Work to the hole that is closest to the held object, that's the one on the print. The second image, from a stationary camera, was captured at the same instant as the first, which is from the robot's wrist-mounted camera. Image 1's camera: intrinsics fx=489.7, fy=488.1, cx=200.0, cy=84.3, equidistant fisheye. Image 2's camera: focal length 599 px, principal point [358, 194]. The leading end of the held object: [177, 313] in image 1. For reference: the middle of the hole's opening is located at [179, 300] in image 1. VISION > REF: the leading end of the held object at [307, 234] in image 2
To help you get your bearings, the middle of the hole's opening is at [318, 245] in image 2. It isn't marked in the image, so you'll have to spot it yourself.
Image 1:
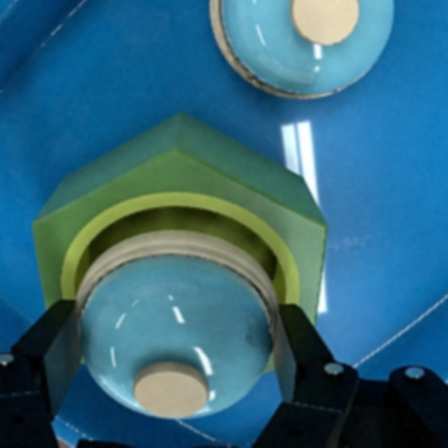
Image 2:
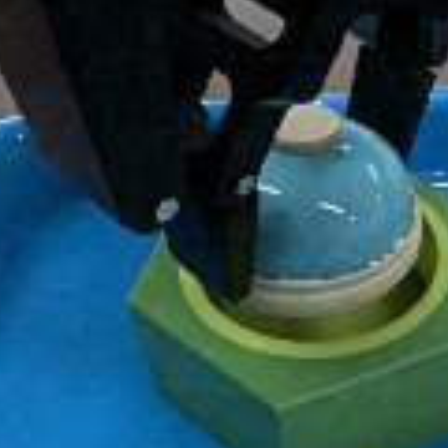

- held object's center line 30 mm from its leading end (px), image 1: [172, 374]
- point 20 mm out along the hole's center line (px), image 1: [176, 337]
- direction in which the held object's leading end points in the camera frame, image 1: [0.01, -0.19, 0.98]
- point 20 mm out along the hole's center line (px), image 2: [316, 192]
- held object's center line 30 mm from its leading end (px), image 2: [303, 150]
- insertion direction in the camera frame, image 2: [-0.01, 0.79, 0.61]
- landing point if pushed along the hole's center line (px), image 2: [308, 238]
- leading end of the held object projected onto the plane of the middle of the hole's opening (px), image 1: [178, 310]

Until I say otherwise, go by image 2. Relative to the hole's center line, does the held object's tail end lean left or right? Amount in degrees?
0 degrees

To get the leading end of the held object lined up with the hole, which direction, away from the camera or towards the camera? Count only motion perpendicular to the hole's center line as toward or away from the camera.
towards

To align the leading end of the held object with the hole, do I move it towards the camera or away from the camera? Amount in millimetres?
towards, 3 mm

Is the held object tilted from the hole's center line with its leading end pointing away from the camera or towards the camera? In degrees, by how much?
0 degrees
